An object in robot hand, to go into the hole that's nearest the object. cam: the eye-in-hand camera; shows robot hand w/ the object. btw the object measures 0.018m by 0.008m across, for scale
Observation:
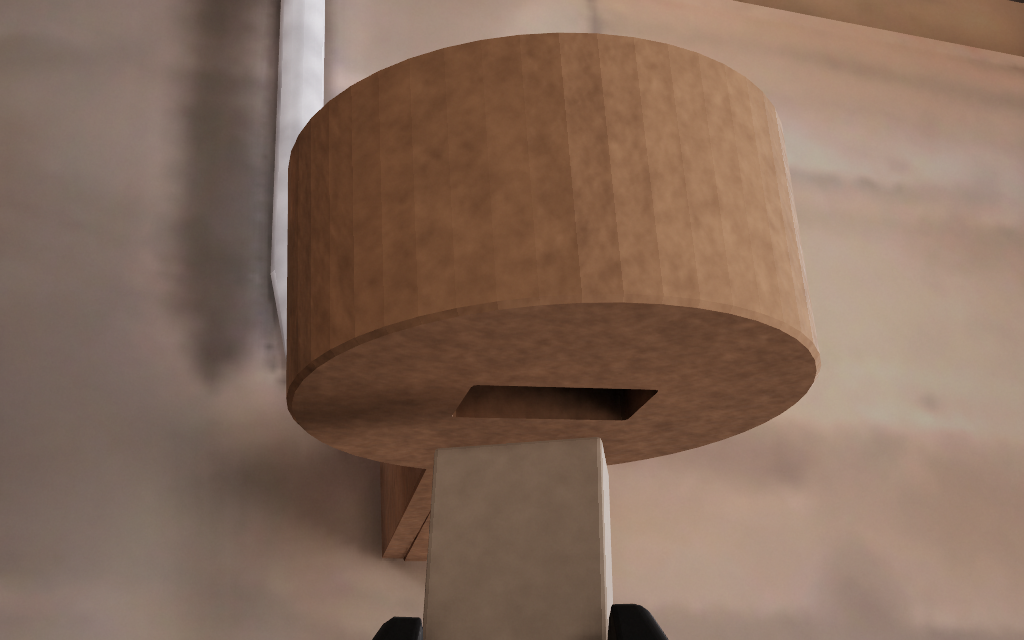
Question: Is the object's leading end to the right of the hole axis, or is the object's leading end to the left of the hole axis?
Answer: Left
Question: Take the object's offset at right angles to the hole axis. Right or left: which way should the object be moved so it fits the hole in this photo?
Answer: right
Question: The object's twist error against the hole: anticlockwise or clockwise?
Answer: The twist error is anticlockwise.
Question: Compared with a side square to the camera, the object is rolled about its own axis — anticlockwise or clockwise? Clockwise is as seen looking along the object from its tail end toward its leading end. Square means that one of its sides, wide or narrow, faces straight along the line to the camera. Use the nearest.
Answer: Anticlockwise
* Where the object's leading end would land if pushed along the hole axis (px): [518, 404]
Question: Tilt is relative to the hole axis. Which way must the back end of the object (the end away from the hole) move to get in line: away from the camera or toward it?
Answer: Away from the camera
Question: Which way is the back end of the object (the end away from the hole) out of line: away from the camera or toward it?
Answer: Toward it
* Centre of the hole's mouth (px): [553, 403]
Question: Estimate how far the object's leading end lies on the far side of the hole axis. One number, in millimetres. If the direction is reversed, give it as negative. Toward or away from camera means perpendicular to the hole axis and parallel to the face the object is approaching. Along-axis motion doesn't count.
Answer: -0.5
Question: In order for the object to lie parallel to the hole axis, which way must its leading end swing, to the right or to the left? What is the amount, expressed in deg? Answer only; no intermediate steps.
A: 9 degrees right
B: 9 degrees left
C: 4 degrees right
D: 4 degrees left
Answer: D
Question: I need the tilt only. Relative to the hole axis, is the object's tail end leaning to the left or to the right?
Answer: Left
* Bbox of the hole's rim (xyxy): [450, 384, 660, 420]
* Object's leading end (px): [522, 460]
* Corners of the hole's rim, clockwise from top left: [472, 384], [660, 389], [626, 420], [450, 417]
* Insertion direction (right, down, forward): [-0.06, -0.93, 0.38]
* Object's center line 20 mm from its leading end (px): [519, 634]
